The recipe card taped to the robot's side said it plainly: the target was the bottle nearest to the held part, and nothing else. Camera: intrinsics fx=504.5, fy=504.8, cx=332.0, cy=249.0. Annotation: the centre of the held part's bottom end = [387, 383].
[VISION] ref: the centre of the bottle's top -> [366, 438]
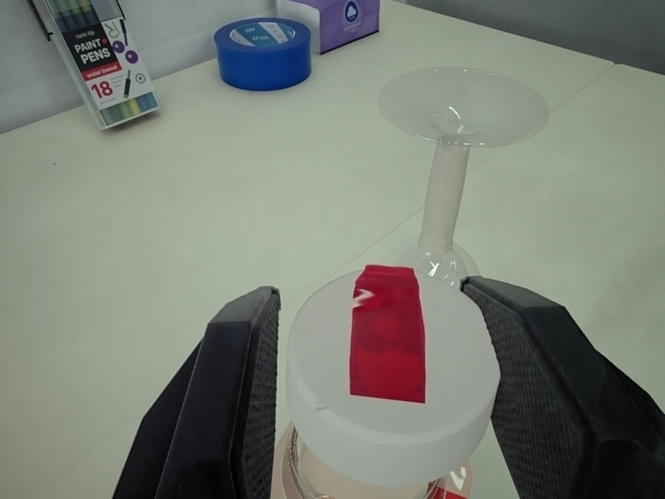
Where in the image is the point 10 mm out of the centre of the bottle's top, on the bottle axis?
[368, 416]
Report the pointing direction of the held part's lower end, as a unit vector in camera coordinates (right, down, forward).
[0.01, 0.72, 0.69]
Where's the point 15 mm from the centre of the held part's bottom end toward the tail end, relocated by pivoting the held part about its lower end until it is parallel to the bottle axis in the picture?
[393, 336]
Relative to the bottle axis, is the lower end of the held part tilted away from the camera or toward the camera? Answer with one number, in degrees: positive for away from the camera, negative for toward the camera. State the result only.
1
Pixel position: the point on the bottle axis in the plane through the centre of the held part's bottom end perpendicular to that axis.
[371, 380]
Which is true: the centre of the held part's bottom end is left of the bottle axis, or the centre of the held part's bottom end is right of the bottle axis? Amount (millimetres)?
right, 3 mm
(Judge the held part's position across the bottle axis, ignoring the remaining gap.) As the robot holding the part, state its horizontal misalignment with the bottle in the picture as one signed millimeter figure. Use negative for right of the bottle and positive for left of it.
-3 mm
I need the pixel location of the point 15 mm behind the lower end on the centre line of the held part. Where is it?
[393, 337]
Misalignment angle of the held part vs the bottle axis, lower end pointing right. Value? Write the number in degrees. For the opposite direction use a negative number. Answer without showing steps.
0
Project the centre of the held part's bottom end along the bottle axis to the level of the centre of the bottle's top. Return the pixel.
[380, 441]
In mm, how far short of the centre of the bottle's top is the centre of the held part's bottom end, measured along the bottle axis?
24 mm
